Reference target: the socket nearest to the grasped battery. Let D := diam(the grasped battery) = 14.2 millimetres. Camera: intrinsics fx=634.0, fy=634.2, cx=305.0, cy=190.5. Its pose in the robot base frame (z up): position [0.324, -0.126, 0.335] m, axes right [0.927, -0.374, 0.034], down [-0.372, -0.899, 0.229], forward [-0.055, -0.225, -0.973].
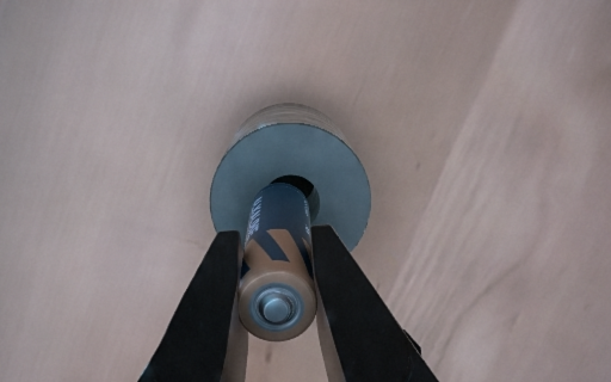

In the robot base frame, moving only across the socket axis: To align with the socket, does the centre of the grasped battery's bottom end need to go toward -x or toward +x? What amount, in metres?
0.0025 m +x
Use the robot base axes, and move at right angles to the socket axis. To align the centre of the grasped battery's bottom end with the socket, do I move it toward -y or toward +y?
-y
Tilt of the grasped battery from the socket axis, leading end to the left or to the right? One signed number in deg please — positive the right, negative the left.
+0.5
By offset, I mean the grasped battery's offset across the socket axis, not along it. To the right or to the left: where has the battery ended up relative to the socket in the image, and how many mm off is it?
To the left, 2.7 mm
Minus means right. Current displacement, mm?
2.7 mm
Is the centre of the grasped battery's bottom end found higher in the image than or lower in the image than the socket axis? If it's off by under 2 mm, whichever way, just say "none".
none
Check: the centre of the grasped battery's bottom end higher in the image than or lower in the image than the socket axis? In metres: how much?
0.0001 m higher
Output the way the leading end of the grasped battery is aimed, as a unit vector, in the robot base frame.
[0.04, 0.08, -1.00]
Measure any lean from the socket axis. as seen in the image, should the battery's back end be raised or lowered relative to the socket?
it should be raised.
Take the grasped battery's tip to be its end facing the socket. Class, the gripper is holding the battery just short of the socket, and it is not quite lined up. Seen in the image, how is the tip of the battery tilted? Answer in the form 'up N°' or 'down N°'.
up 5.3°
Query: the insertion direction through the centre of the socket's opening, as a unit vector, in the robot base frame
[0.00, 0.00, -1.00]
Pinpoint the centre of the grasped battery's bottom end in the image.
(280, 209)
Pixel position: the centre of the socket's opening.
(290, 203)
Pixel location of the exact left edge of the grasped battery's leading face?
(251, 209)
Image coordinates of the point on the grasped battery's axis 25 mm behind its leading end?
(278, 250)
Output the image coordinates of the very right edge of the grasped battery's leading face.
(308, 209)
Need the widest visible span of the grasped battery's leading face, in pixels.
58
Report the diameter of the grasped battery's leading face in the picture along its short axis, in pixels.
54
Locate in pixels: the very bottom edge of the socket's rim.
(290, 231)
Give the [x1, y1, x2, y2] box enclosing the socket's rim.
[261, 174, 320, 231]
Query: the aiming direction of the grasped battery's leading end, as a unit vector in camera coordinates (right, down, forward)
[-0.03, -0.32, 0.95]
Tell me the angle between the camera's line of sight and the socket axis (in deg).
14.4
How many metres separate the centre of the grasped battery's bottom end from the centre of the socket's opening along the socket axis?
Can't tell exactly from nearly end-on: roughly 0.0000 to 0.0100 m. A look from the side would settle it.
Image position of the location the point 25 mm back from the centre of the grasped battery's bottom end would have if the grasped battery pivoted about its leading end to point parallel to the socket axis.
(279, 240)
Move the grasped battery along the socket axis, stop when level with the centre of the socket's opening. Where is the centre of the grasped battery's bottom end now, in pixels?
(280, 203)
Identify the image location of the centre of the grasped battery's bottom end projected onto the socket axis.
(291, 209)
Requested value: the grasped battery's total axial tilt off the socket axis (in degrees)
5.3
